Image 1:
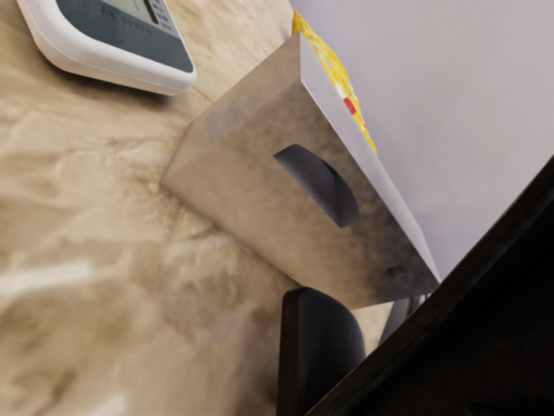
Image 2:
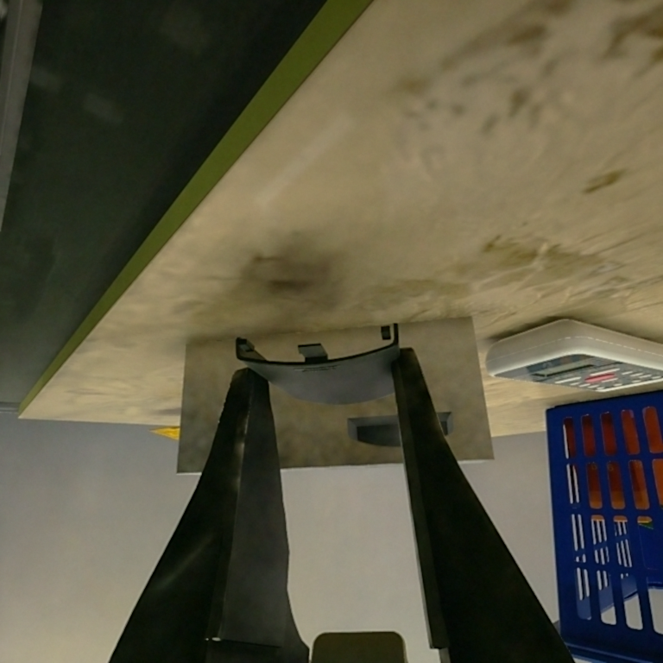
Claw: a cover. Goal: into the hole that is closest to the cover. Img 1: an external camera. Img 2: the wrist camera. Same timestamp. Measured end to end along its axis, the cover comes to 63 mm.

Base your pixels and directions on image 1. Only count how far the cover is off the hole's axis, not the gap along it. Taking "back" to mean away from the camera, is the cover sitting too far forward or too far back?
too far back
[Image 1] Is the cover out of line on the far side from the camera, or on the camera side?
On the far side from the camera, 19 mm.
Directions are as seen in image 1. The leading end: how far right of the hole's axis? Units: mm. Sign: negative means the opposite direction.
-2
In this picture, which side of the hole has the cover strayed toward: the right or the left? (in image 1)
It has strayed toward the left.
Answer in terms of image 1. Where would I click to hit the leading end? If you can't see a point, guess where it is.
(331, 304)
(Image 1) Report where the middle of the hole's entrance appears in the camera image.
(327, 189)
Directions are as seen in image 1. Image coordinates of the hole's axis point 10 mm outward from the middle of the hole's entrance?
(329, 212)
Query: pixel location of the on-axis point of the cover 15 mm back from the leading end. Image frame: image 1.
(335, 358)
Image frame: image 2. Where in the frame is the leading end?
(347, 393)
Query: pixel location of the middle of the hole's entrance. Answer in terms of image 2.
(399, 430)
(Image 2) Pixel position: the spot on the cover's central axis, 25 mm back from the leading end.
(336, 377)
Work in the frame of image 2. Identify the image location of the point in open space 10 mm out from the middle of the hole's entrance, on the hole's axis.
(398, 427)
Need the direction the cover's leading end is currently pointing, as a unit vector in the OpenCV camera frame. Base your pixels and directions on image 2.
[0.16, 0.32, 0.93]
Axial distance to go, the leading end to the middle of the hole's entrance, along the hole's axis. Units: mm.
31 mm
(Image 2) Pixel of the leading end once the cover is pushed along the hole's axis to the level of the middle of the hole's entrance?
(358, 406)
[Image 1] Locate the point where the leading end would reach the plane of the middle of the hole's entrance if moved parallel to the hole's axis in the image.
(324, 225)
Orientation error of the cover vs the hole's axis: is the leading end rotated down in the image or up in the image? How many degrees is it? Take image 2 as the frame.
0°
